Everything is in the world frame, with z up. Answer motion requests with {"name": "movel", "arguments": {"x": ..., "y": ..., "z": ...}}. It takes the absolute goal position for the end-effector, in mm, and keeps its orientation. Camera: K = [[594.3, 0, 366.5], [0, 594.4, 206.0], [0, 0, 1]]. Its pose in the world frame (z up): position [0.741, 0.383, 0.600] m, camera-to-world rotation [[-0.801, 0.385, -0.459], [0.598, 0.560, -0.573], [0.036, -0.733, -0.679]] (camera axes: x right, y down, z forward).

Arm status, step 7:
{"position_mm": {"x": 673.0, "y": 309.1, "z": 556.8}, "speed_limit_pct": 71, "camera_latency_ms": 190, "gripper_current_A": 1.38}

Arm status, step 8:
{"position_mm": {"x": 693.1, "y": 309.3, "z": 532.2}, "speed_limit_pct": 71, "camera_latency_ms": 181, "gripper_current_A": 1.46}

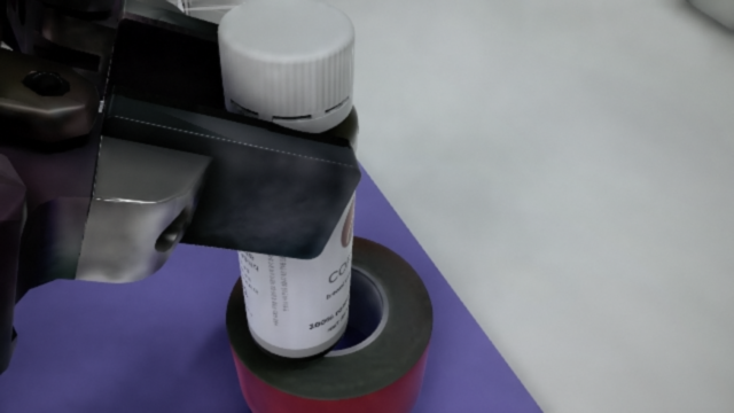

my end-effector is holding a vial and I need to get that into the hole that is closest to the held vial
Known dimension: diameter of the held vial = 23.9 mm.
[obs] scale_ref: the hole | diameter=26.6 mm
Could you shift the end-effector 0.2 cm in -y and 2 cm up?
{"name": "movel", "arguments": {"x": 693.1, "y": 307.3, "z": 552.2}}
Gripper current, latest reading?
1.46 A
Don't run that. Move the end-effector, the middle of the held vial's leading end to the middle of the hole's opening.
{"name": "movel", "arguments": {"x": 683.6, "y": 308.7, "z": 531.7}}
